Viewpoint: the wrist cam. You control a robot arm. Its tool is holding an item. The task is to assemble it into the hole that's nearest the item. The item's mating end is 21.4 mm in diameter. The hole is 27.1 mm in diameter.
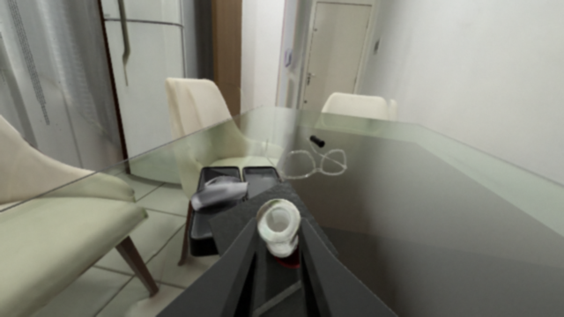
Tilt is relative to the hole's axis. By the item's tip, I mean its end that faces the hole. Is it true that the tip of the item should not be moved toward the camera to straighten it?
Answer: No
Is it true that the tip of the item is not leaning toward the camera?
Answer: Yes
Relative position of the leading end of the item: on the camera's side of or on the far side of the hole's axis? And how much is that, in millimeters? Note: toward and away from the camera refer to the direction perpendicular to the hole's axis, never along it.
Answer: Far side, 2.7 mm
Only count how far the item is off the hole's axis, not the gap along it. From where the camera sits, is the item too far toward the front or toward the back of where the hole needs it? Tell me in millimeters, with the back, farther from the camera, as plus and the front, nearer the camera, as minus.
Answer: +2.7 mm
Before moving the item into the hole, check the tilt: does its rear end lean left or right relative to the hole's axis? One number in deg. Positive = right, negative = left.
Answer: +1
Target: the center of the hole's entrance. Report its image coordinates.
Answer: [293, 243]
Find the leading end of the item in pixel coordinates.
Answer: [281, 239]
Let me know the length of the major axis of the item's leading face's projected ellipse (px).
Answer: 34 px
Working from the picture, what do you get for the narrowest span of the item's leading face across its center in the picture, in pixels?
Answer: 32 px
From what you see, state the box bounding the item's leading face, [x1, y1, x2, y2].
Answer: [265, 223, 297, 257]
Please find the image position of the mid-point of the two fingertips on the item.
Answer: [278, 226]
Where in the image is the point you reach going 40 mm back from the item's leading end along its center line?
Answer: [278, 225]
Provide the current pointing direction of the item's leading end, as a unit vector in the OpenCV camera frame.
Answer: [0.05, 0.52, 0.86]
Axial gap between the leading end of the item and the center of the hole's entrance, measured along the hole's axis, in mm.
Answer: 3.2 mm
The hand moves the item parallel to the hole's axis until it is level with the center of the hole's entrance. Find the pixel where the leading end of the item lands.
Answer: [282, 241]
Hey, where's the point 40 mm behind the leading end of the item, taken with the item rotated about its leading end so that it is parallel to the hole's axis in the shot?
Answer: [275, 215]
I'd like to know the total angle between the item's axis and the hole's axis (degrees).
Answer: 8°
